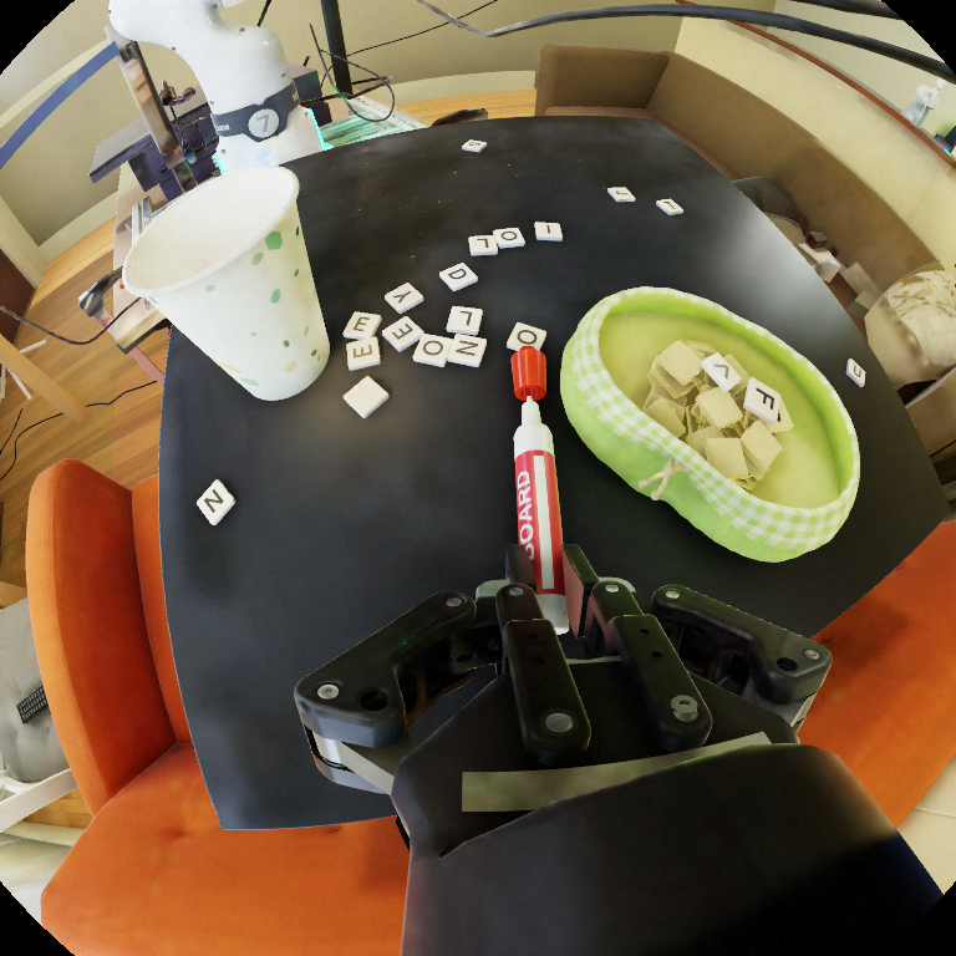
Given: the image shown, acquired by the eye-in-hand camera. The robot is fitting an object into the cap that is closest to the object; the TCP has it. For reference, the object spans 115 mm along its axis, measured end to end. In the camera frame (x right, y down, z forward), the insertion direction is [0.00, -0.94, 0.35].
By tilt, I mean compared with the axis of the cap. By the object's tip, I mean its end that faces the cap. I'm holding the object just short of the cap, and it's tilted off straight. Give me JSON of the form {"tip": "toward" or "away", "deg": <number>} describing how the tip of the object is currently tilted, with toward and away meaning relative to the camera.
{"tip": "away", "deg": 9.6}
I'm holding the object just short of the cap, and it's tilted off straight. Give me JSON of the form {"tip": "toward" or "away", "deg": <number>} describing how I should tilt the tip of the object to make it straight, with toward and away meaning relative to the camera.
{"tip": "toward", "deg": 9.6}
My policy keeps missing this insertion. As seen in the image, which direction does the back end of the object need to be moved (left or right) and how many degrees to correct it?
Left, 1.5 degrees
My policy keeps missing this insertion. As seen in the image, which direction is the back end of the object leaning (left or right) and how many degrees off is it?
Right, 1.5 degrees
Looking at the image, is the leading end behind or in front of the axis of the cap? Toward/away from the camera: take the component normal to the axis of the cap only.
In front
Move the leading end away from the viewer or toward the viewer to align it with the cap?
Away
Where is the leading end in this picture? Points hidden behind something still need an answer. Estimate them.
(529, 396)
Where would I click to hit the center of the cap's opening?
(530, 393)
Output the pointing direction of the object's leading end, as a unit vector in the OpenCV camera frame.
[0.00, -0.86, 0.51]
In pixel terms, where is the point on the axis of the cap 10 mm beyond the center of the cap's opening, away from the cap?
(531, 410)
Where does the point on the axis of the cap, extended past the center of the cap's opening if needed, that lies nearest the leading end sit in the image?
(531, 401)
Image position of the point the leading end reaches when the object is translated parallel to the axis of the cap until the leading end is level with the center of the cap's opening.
(528, 389)
